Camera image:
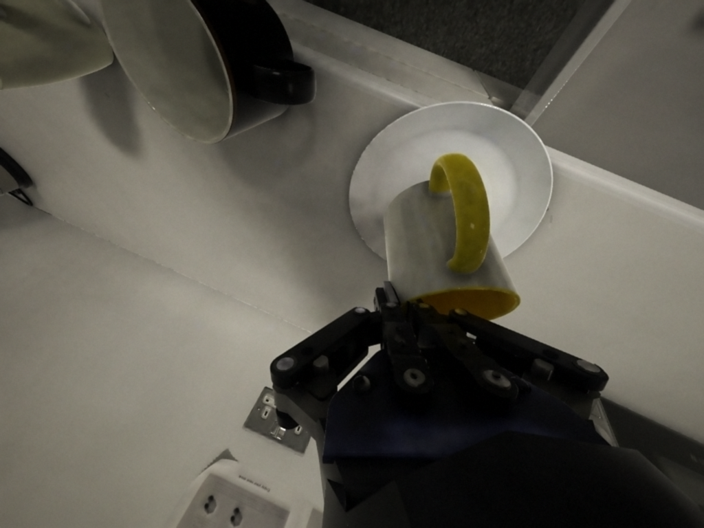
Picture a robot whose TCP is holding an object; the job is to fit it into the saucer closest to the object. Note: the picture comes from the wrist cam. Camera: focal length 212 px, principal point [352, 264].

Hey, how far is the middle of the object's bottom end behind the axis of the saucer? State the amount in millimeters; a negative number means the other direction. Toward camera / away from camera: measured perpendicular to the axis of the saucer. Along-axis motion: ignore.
-13.5
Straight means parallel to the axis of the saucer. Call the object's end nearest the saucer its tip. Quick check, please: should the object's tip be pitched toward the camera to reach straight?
No
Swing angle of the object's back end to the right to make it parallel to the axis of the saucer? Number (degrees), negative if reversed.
-16
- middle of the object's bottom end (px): [426, 214]
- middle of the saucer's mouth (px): [432, 211]
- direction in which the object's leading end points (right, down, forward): [0.01, -0.85, 0.53]
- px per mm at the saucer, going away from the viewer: 0.8
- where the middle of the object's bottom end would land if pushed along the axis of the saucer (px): [429, 199]
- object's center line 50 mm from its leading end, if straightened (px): [420, 248]
